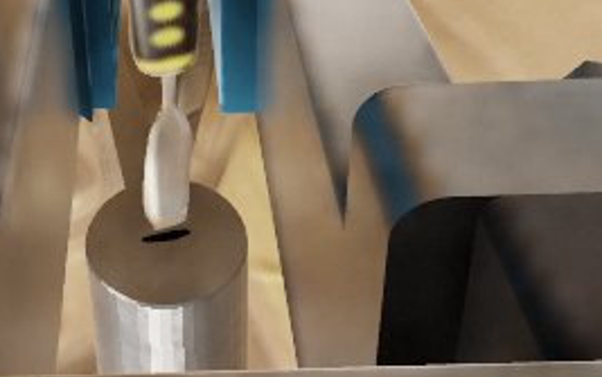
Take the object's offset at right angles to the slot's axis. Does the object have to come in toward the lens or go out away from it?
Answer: out
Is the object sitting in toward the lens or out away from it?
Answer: in
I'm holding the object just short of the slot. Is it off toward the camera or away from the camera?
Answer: It's off toward the camera.
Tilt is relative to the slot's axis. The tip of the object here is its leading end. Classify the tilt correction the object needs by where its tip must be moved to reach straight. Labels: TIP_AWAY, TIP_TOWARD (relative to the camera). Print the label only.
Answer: TIP_TOWARD
